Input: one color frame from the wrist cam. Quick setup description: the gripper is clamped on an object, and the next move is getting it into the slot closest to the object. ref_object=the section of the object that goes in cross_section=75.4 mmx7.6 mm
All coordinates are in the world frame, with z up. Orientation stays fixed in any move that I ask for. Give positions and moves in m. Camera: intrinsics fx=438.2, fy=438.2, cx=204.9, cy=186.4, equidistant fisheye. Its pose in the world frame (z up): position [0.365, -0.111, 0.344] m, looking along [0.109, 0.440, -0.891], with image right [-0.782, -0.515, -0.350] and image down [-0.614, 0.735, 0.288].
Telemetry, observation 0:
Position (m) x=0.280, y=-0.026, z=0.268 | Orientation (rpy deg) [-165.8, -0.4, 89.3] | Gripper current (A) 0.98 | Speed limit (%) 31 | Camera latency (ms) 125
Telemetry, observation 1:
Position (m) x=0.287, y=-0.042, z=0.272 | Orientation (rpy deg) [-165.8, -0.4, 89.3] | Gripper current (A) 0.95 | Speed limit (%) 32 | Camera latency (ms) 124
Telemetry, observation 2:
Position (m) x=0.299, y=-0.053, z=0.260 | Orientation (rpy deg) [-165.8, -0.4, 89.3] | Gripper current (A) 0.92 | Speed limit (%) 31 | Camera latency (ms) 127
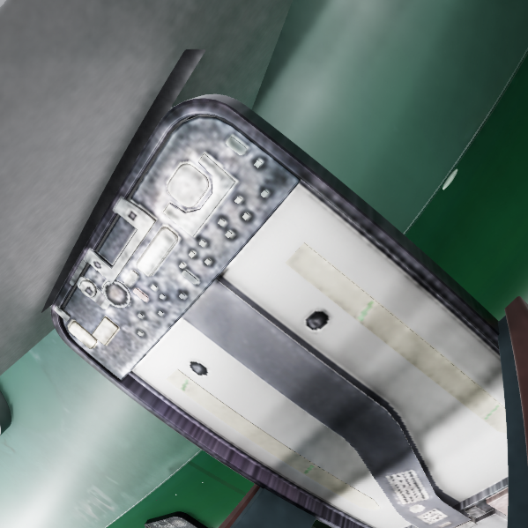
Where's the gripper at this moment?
x=0.299, y=-0.053, z=0.260
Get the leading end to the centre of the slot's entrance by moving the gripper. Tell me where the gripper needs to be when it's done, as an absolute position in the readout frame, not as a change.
x=0.302, y=-0.054, z=0.255
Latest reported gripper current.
0.92 A
